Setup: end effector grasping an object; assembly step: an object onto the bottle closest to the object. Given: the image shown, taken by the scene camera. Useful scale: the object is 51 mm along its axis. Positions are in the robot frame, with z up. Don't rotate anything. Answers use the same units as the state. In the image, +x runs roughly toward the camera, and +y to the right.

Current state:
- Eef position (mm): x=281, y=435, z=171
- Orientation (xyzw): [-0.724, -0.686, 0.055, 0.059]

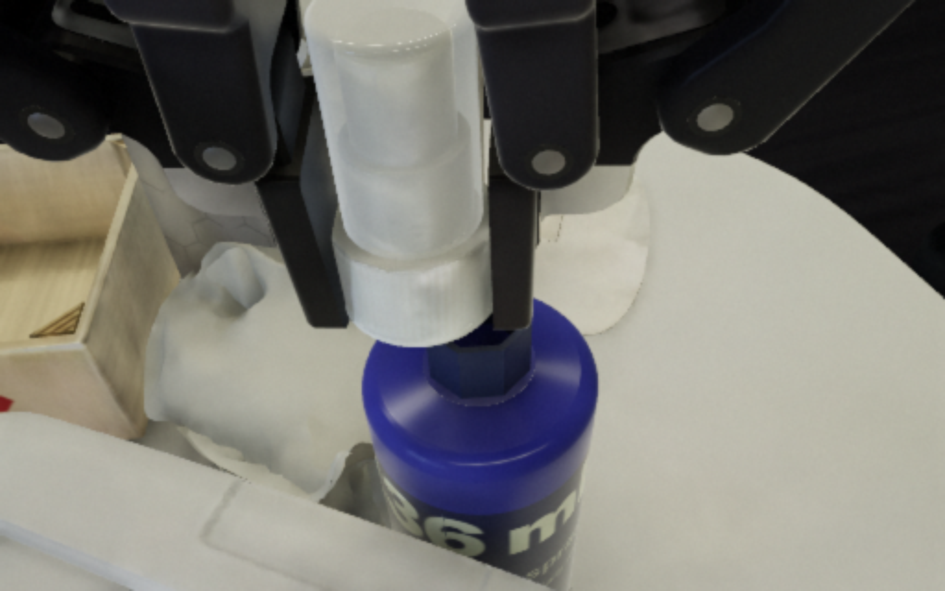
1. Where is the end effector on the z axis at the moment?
171 mm

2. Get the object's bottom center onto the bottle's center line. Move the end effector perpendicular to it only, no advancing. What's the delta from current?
x=-7, y=10, z=0

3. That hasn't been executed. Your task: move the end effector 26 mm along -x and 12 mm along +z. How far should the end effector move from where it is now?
x=-26, y=0, z=12
